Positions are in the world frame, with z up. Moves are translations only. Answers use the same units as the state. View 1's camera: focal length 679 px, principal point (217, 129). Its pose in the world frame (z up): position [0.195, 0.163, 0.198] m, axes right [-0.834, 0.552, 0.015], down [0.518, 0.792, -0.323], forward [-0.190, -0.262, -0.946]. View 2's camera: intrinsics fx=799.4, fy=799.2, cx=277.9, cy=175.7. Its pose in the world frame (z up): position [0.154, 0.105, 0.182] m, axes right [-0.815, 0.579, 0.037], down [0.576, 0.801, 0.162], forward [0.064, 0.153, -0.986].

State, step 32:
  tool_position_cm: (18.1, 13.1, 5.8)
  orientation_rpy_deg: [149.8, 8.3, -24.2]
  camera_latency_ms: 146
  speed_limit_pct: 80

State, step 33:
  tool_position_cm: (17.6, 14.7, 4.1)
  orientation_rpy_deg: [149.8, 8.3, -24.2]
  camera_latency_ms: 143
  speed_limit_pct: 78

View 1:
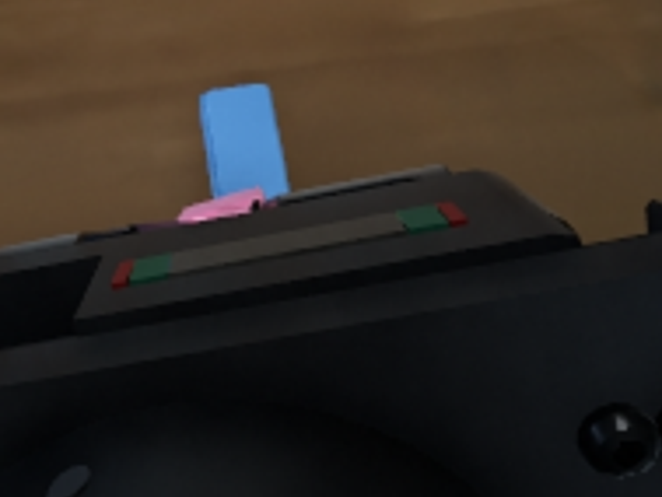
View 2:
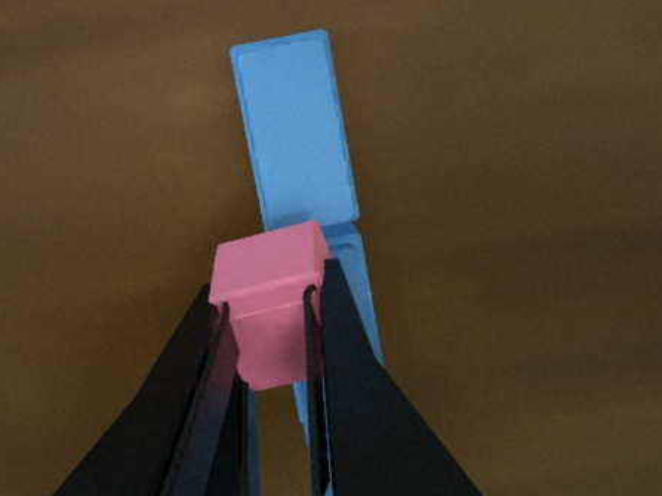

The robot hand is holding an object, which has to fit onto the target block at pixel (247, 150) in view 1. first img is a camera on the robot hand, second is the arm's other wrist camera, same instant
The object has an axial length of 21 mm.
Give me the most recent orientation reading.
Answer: [149.8, 8.3, -24.2]
